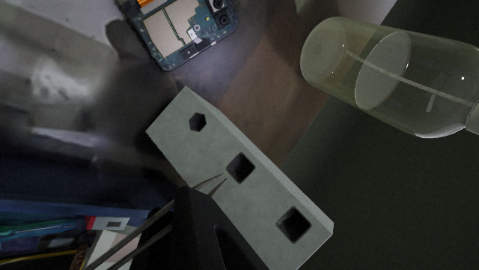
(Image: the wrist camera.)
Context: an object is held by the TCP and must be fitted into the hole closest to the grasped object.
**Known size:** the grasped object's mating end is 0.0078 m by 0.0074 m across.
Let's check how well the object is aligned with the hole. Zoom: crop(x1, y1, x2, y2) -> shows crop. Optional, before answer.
crop(180, 130, 280, 230)
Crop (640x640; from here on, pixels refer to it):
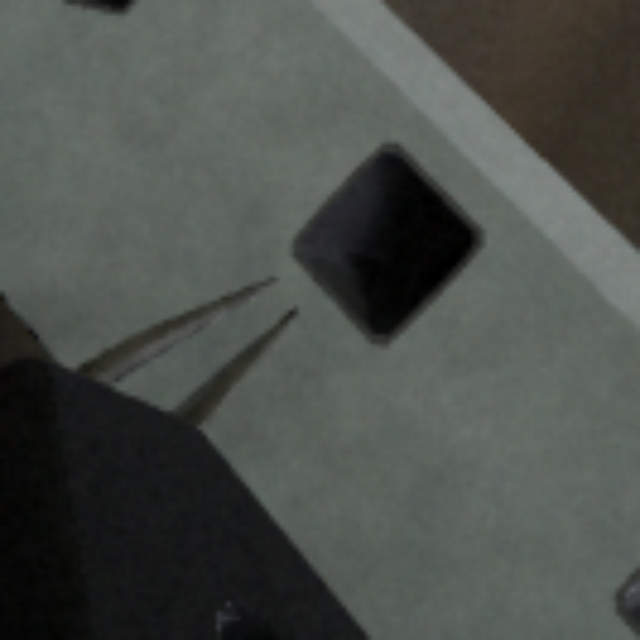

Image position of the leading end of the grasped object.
(285, 294)

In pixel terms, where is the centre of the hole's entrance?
(385, 243)

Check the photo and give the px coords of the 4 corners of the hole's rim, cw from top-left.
(388, 144), (482, 239), (382, 344), (292, 246)

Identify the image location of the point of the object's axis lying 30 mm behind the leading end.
(168, 381)

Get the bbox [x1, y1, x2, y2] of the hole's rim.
[292, 144, 482, 344]

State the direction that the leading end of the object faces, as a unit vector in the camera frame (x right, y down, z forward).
[0.20, -0.03, 0.98]

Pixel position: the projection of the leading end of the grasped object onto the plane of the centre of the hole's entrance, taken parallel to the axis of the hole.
(369, 308)

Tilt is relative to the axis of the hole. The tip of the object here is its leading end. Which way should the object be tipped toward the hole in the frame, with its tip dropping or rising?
dropping

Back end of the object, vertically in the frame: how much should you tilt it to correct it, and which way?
12.3°, up

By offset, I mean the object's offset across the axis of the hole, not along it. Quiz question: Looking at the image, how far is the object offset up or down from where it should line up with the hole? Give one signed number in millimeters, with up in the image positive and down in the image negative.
-6.2 mm

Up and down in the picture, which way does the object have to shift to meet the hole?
Up

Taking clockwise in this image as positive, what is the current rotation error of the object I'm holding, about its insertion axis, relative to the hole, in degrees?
+12.4°

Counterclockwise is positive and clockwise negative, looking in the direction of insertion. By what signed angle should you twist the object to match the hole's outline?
+12.4°

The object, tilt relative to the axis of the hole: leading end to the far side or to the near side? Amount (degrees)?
Far side, 11.4 degrees

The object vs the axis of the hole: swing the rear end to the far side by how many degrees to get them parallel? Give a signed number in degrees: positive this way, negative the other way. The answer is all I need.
11.4
